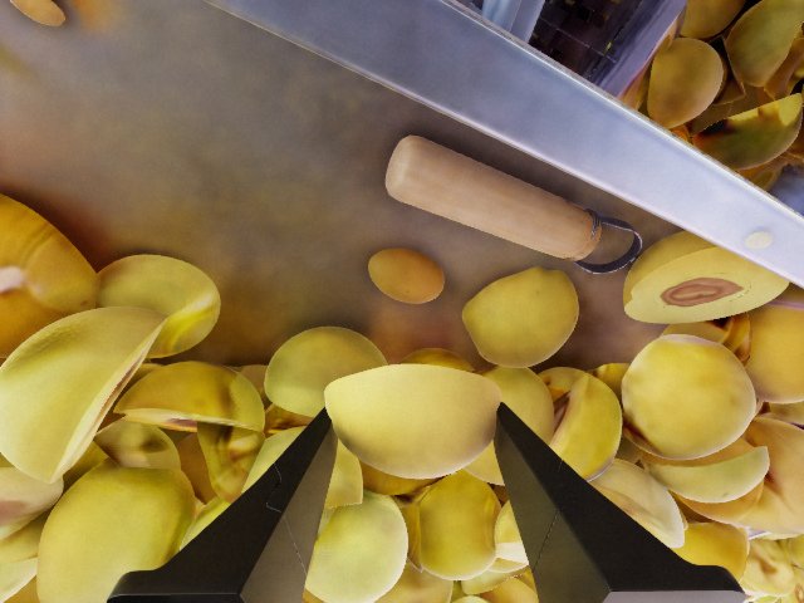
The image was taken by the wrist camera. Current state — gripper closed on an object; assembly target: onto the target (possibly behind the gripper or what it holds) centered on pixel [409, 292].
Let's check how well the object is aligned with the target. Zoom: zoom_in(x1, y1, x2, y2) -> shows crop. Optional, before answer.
zoom_in(300, 200, 580, 480)
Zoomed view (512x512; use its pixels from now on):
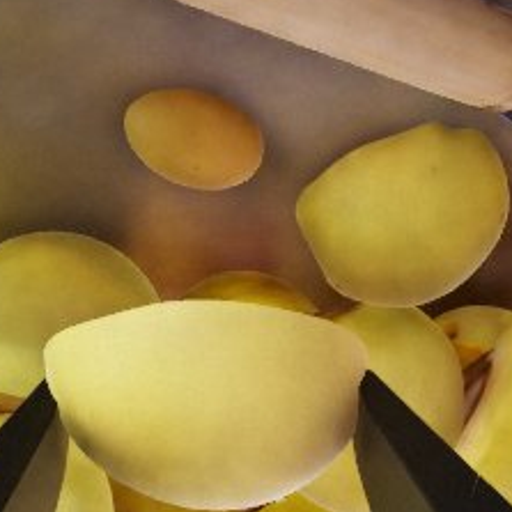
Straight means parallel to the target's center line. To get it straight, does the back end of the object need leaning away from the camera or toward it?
Toward the camera
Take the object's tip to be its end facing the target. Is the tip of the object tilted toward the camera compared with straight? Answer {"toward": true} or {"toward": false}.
{"toward": true}
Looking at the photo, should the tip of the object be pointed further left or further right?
It should be pointed further left.
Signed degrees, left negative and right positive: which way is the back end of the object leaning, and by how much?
-5°
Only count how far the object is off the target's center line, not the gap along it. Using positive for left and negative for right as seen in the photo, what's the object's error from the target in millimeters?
+4.7 mm
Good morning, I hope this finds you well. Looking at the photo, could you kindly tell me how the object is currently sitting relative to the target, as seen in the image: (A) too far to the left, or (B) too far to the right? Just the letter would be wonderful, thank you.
A
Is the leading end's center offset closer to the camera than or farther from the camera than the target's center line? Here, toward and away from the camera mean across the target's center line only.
farther
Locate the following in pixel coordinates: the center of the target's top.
x=199, y=169
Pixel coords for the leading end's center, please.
x=209, y=359
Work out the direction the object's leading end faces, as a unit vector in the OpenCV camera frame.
[-0.04, -0.85, 0.53]
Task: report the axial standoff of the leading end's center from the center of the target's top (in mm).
53.3 mm
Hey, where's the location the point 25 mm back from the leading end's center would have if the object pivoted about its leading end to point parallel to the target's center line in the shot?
x=226, y=474
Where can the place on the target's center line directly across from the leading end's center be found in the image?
x=230, y=345
